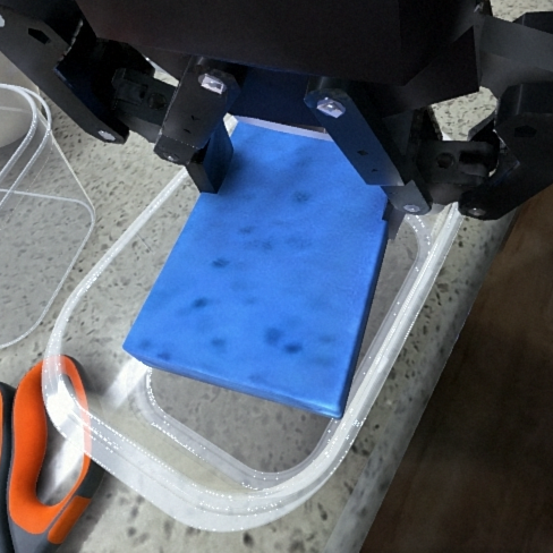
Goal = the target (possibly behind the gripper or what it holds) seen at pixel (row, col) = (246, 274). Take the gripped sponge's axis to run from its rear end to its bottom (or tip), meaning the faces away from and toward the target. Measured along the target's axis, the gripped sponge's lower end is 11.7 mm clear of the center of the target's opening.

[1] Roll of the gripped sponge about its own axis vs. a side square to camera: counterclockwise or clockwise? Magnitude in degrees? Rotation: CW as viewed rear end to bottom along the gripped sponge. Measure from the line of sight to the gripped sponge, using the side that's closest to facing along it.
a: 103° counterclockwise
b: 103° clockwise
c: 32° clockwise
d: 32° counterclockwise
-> c
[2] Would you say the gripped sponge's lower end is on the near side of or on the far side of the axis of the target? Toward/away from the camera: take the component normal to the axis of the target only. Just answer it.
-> Near side
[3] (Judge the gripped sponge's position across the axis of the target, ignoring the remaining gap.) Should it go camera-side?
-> No.
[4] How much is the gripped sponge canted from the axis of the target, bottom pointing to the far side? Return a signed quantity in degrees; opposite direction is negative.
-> 1
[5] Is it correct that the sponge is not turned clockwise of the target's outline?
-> Yes
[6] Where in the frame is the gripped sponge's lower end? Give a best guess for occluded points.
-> [290, 253]
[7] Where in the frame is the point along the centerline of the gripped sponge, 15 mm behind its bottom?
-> [284, 233]
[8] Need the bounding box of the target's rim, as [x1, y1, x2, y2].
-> [63, 97, 456, 491]
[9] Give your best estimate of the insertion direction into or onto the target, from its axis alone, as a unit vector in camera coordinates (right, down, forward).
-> [0.06, 0.55, 0.83]
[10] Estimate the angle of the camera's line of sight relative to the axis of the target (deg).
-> 33°
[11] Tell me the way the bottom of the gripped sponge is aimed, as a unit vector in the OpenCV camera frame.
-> [0.06, 0.54, 0.84]
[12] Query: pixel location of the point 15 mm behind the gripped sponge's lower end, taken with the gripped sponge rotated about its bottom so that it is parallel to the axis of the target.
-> [284, 232]
